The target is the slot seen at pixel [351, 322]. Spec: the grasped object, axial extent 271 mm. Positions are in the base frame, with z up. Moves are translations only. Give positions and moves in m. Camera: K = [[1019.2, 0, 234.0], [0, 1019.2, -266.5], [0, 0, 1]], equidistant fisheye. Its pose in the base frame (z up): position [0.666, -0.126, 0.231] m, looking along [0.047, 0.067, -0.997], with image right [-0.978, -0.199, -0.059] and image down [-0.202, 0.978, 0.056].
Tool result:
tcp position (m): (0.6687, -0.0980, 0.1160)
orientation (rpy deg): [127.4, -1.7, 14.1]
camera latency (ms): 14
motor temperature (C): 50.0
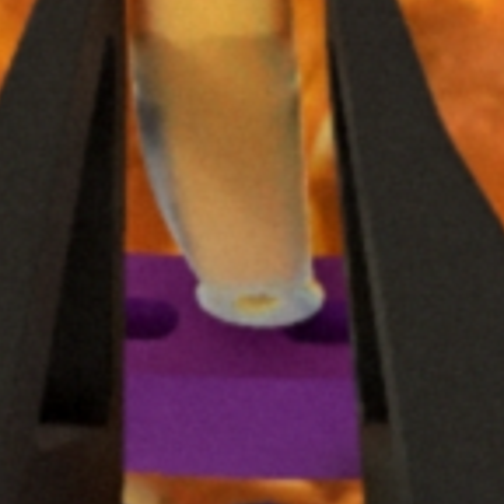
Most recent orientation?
[127.4, -1.7, 14.1]
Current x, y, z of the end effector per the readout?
(0.6687, -0.0980, 0.1160)
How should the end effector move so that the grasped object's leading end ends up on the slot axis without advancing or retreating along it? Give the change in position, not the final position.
(-0.0153, -0.0043, -0.0003)
